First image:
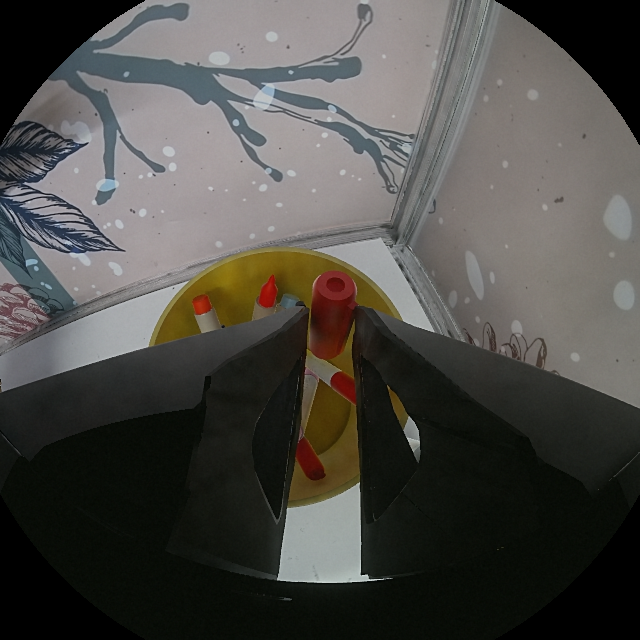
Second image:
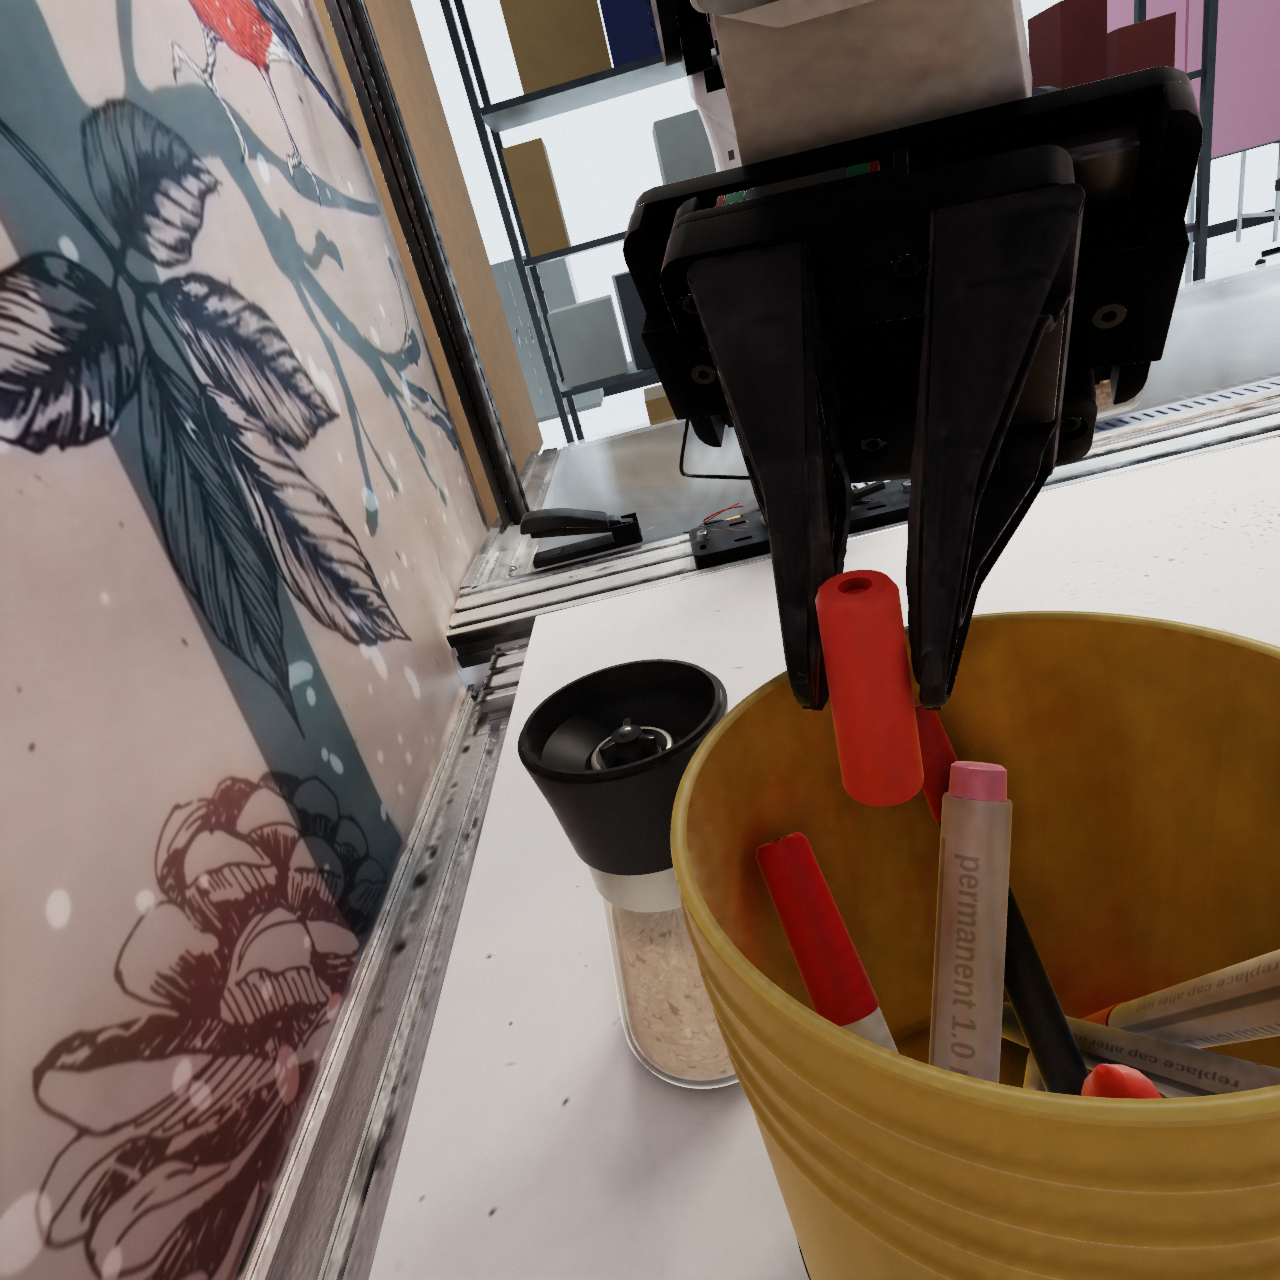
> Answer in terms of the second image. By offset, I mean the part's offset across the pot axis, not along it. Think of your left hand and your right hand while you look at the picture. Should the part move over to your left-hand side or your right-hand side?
It should move over to the right-hand side.
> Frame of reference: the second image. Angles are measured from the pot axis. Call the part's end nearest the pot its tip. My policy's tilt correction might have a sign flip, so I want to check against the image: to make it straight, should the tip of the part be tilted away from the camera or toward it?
The tip should be tilted toward the camera.
